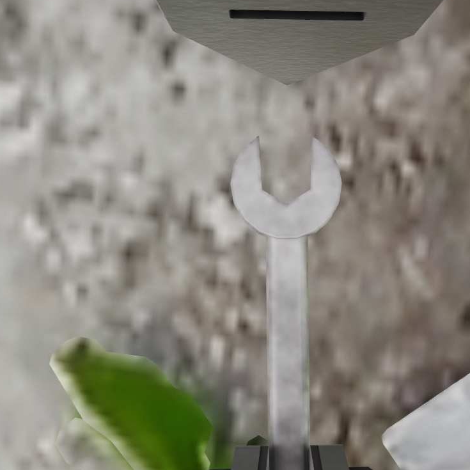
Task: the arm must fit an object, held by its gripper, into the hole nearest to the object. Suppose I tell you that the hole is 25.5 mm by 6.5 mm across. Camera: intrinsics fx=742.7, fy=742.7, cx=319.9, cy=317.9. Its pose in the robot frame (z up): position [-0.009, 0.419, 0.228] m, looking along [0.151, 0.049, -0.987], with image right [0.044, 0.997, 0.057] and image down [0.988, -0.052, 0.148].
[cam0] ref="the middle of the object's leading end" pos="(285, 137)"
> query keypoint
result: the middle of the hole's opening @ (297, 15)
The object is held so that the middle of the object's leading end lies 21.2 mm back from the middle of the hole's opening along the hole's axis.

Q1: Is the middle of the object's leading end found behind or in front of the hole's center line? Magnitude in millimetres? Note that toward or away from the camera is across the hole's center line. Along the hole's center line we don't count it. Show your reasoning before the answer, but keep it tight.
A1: Leading end at (285, 137), hole at (297, 15)
Gap along the axis ≈ 21.2 mm
Pushed straight in, it lands at (285, 30)
Its miss has a component of 15.2 px away from the viewer
Scale that way ≈ 1.25 px/mm
Offset = 15.2 / 1.25 = 12.2 mm
Final answer: 12.2 mm behind

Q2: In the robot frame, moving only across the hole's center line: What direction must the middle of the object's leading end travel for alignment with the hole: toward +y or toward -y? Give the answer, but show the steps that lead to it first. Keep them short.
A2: Move to the right ≈ 2.5 mm, along [0.04, 1.00, 0.02]
Move away from the viewer ≈ -12.2 mm, along [0.00, 0.02, -1.00]
y: 2.5 × 1.0 + -12.2 × 0.02 = 2.3 mm
Final answer: +y

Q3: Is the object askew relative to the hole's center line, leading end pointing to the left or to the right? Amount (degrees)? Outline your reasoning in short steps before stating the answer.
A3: Leading end at (285, 137)
50 mm back along its center line: (288, 376)
If it were straight, that would be at (287, 372)
The difference has a component of 1.0 px to the right
At about 4.68 px/mm, that's 1.0 / 4.68 = 0.2 mm
Its rear end leans asin(0.2 / 50) = 0° that way
Final answer: 0 degrees

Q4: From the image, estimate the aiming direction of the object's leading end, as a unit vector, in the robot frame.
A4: [-0.99, 0.04, -0.13]

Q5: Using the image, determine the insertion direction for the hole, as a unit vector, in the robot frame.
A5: [-1.00, 0.04, 0.00]

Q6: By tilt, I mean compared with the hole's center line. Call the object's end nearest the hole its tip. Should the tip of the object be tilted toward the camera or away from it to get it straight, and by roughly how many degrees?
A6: Toward the camera, 7°

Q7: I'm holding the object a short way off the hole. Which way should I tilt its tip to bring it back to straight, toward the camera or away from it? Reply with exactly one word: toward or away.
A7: toward

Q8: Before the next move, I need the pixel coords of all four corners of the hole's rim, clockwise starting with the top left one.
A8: (228, 9), (367, 11), (363, 20), (230, 18)

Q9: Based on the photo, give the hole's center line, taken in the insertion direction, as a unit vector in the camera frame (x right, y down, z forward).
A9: [0.00, -0.99, -0.15]

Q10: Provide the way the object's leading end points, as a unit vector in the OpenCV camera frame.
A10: [-0.01, -1.00, -0.02]
